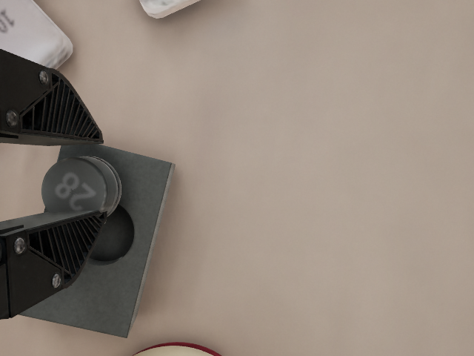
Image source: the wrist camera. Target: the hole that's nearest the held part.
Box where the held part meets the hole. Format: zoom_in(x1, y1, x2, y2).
zoom_in(0, 70, 250, 320)
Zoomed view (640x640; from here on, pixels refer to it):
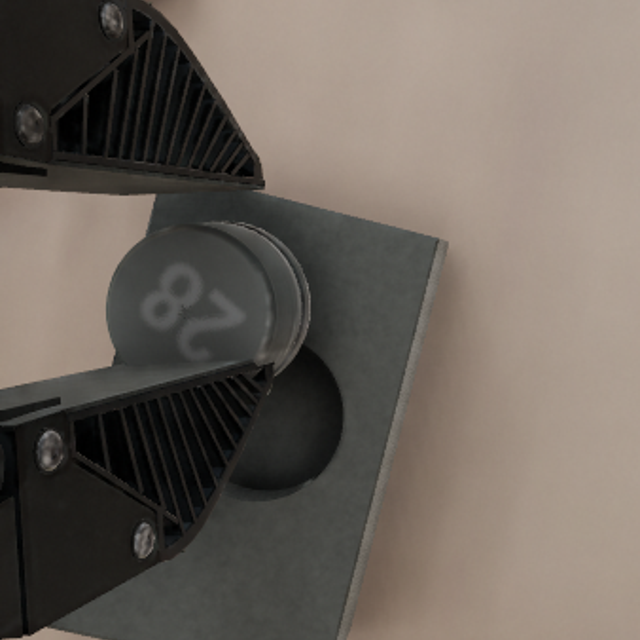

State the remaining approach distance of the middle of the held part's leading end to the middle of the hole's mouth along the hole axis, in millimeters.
Can't tell exactly when looking along the axis: probably 0 to 19 mm. A look from the side would settle it.

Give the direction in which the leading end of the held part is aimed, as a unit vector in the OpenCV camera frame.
[0.07, -0.03, 1.00]

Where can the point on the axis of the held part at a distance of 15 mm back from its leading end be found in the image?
(193, 311)

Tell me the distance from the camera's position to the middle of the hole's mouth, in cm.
22.1 cm

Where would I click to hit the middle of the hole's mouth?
(257, 416)

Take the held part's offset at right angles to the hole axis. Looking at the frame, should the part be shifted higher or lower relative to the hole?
Lower

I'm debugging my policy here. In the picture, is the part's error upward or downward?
Upward

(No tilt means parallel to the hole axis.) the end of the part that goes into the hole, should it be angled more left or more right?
left

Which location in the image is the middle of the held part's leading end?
(229, 305)

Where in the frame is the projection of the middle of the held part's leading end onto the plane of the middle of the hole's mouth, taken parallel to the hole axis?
(241, 304)

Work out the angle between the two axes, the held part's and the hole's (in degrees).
9°
